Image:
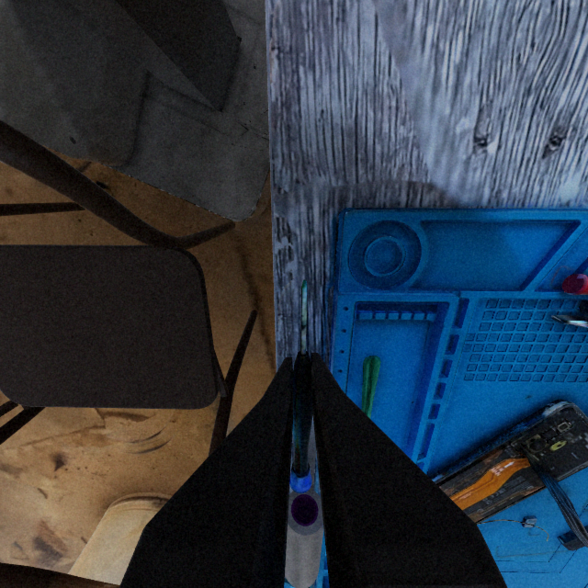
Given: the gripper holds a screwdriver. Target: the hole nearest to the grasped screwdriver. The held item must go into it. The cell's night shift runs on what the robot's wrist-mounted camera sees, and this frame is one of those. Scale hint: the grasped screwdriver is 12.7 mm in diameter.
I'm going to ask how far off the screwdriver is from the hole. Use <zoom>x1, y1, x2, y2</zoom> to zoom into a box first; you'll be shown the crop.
<zoom>220, 400, 350, 530</zoom>
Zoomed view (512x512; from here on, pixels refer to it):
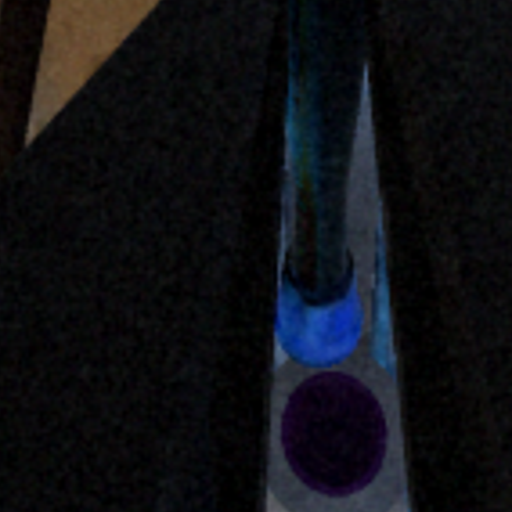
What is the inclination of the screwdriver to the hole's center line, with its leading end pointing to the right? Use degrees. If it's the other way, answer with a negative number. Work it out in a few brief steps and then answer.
Leading end at [317, 322]
50 mm back along its center line: [323, 56]
If it were straight, that would be at [332, 56]
The difference has a component of 9.3 px to the left
At about 8.07 px/mm, that's 9.3 / 8.07 = 1.2 mm
Its rear end leans asin(1.2 / 50) = 1° that way, so its leading end points to the right
=> 1
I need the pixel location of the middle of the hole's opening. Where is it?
[334, 430]
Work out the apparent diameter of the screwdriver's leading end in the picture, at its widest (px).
96 px
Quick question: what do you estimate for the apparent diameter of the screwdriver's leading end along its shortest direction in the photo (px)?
89 px
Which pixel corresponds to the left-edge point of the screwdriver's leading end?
[272, 317]
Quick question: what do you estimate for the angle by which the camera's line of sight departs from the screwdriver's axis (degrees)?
32°
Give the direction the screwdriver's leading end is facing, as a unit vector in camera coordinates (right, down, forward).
[0.00, 0.93, 0.36]
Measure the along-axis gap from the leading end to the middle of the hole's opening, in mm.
23.9 mm
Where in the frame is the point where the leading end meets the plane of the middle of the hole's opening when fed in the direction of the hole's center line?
[311, 426]
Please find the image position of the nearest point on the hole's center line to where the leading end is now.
[341, 326]
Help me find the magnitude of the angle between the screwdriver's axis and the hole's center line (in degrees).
1°
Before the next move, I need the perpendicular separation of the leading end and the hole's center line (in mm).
3.4 mm
